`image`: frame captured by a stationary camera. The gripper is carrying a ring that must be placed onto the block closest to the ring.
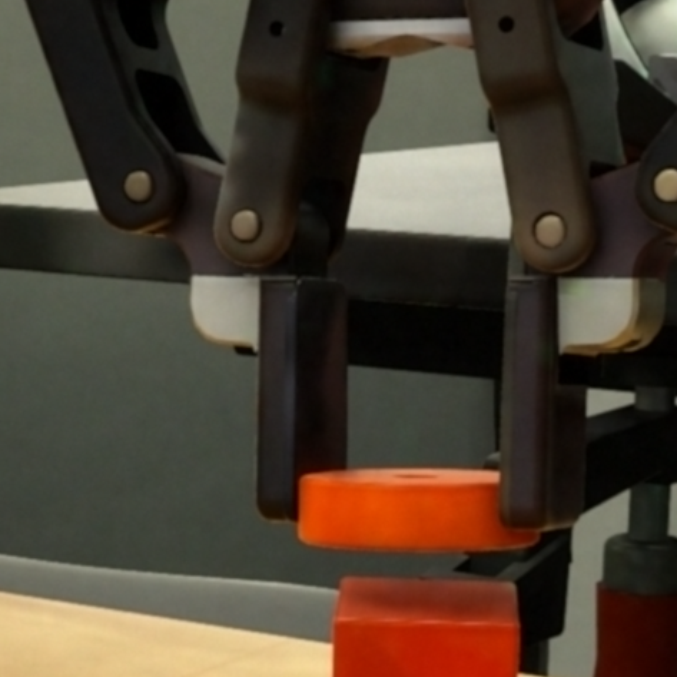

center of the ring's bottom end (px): (419, 541)
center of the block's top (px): (427, 598)
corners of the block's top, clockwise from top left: (340, 573), (516, 579), (520, 625), (332, 618)
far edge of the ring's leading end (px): (420, 531)
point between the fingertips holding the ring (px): (419, 526)
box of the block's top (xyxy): [332, 573, 520, 625]
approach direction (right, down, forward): [-0.03, 0.98, 0.19]
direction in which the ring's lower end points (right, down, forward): [-0.01, 1.00, 0.08]
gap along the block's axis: 9.3 mm
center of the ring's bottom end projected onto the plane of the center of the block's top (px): (417, 600)
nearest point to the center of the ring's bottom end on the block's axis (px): (429, 539)
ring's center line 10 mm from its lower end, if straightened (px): (421, 477)

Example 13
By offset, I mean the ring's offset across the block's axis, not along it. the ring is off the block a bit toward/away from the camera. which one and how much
toward, 1.8 mm

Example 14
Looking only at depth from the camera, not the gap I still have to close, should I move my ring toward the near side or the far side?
Toward the far side.

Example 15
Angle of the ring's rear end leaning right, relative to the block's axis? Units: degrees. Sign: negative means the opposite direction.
-1

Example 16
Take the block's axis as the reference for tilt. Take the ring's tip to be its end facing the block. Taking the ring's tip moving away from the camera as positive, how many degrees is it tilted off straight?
-6°
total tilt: 7 degrees
